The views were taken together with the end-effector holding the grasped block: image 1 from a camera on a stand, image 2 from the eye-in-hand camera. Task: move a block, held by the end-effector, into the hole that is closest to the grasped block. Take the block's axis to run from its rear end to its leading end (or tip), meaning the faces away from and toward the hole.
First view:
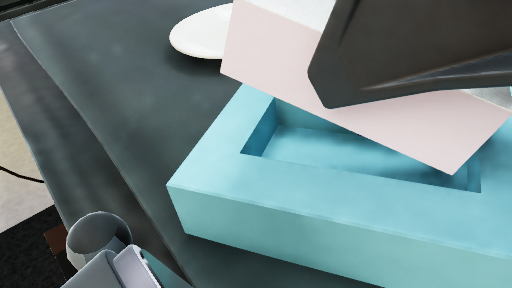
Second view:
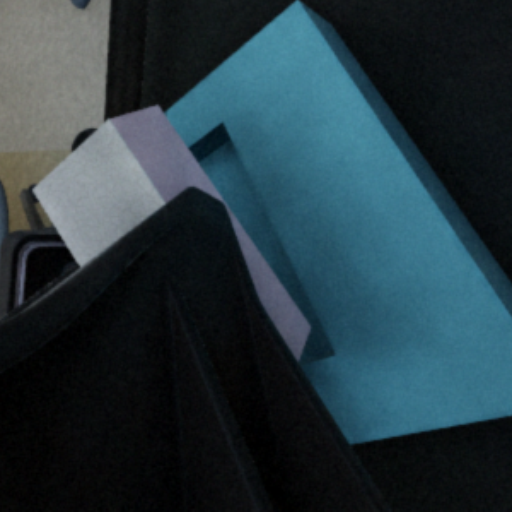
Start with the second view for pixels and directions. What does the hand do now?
Tilt the block's rear end 20° toward the top of the picture and 8° away from the viewer, pivoting on its leading end. Move the block 4 mm toward the bottom of the picture and 1 mm toward the viewer. Then slide it straight in.
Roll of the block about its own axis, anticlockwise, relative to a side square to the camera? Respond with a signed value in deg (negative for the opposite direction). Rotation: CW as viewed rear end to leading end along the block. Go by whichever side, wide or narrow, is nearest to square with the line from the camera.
-9
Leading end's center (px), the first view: (344, 90)
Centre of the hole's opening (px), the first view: (357, 134)
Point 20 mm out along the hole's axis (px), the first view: (359, 82)
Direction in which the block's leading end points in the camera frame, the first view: [-0.22, 0.66, 0.72]
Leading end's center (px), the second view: (186, 238)
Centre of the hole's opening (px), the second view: (225, 249)
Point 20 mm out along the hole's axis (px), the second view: (184, 254)
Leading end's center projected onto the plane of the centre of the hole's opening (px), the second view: (219, 235)
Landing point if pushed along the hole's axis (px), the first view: (343, 132)
